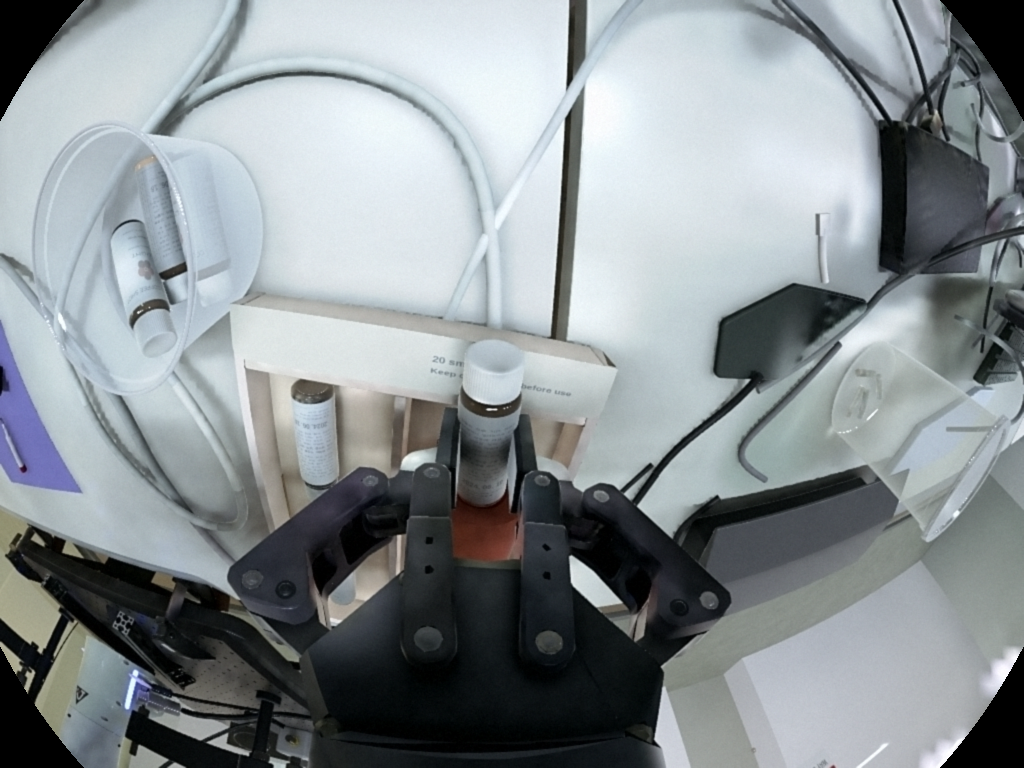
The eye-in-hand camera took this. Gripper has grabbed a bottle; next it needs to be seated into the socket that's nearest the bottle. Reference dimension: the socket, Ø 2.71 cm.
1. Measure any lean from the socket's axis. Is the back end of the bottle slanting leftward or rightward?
It slants leftward.

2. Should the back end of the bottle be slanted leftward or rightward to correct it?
It should be slanted rightward.

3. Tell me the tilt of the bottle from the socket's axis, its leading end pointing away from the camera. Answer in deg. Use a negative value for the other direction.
11

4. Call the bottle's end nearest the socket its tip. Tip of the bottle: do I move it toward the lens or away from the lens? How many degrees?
Toward the lens, 11°

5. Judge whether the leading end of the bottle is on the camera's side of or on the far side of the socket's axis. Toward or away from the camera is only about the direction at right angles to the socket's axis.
camera's side

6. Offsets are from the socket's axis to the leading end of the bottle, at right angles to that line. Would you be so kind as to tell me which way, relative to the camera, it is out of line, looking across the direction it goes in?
Toward the camera
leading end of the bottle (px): (480, 488)
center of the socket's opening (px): (479, 488)
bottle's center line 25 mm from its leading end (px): (483, 454)
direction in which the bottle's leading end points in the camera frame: [-0.12, 0.77, 0.63]
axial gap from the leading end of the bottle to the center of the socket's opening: 2.5 mm
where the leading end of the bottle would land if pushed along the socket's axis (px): (479, 491)
